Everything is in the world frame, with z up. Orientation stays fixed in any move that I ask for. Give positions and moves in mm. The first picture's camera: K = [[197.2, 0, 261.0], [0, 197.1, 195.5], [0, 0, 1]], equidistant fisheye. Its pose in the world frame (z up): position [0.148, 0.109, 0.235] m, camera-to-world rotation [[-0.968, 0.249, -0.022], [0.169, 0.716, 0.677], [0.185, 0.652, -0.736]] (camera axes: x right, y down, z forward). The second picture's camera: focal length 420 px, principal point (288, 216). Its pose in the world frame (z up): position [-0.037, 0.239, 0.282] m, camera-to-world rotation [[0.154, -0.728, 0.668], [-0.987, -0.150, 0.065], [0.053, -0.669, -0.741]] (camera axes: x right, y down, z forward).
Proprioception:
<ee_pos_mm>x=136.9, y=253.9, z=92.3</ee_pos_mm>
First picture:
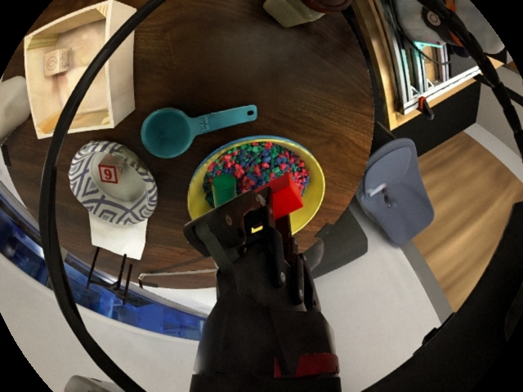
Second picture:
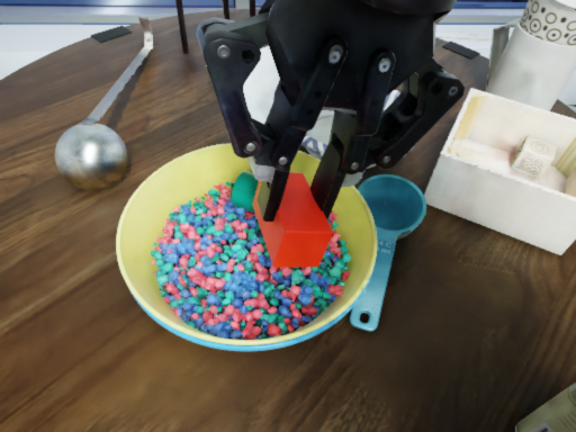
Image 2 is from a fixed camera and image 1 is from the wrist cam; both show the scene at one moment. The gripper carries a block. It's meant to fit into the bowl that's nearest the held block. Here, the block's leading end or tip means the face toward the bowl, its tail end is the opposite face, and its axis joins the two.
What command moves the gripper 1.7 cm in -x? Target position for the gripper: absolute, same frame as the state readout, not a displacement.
x=119.9, y=253.9, z=92.3
